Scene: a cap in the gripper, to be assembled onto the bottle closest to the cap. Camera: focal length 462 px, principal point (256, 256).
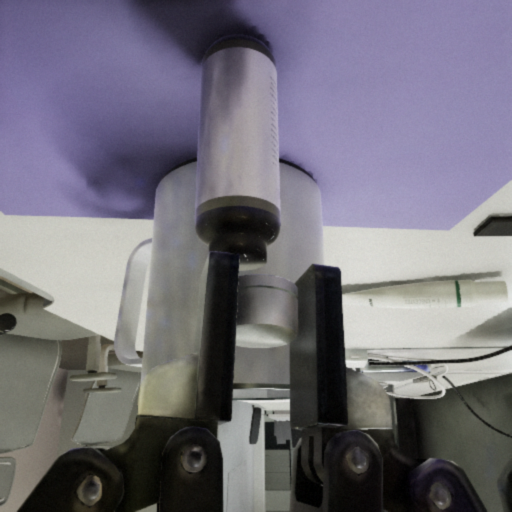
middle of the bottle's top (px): (237, 261)
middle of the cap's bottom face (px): (258, 290)
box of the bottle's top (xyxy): [207, 251, 266, 271]
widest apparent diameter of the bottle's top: 59 px
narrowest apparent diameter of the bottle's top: 20 px
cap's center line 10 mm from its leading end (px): (258, 324)
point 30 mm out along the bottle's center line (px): (236, 374)
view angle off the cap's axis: 67°
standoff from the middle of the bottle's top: 7.1 mm
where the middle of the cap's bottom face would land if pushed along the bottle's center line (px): (258, 265)
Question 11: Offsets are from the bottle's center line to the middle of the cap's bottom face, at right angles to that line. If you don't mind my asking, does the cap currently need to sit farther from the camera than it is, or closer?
closer
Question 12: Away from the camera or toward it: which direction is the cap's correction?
Toward the camera.
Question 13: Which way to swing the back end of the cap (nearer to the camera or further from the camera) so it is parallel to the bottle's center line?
further
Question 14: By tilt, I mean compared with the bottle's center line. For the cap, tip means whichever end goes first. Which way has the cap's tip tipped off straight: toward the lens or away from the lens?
Away from the lens, by 7°.
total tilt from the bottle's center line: 7°
